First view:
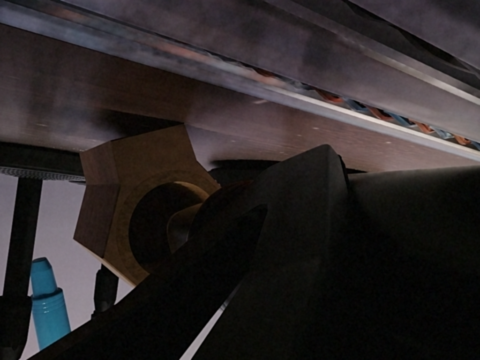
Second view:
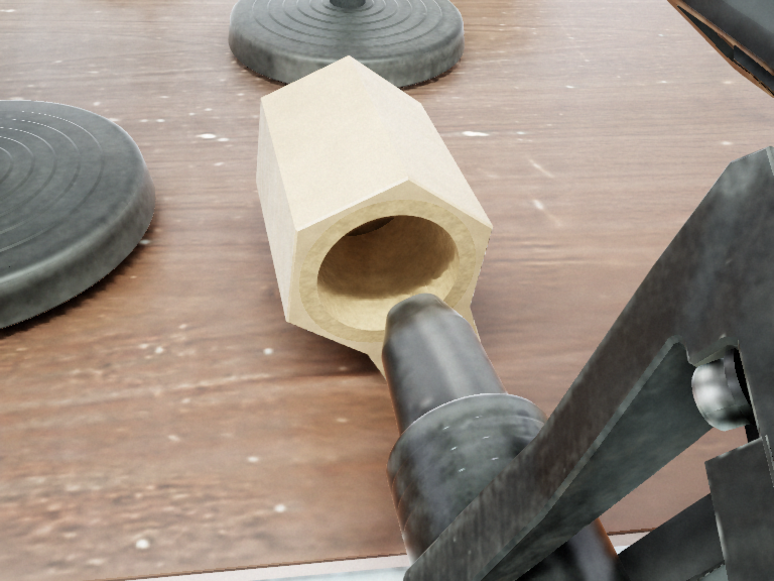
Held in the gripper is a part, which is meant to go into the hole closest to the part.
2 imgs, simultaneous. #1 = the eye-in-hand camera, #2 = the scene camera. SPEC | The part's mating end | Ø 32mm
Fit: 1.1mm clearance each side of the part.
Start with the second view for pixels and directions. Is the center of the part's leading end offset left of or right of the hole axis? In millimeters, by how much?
2 mm right
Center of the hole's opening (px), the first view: [177, 230]
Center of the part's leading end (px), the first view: [188, 235]
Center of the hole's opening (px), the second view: [389, 276]
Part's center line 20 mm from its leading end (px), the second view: [444, 387]
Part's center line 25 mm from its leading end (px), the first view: [224, 242]
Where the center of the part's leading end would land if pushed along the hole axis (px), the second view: [400, 274]
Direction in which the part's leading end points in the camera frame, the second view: [-0.23, -0.65, 0.73]
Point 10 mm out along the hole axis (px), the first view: [188, 233]
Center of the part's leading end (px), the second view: [418, 320]

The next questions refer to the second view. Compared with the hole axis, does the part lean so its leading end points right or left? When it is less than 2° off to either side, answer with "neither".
neither

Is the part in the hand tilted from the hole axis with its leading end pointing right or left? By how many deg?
1° right
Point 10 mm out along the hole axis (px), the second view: [400, 303]
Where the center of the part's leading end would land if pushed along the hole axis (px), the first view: [170, 230]

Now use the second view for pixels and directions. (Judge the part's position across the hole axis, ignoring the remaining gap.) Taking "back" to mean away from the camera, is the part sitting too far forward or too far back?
too far back
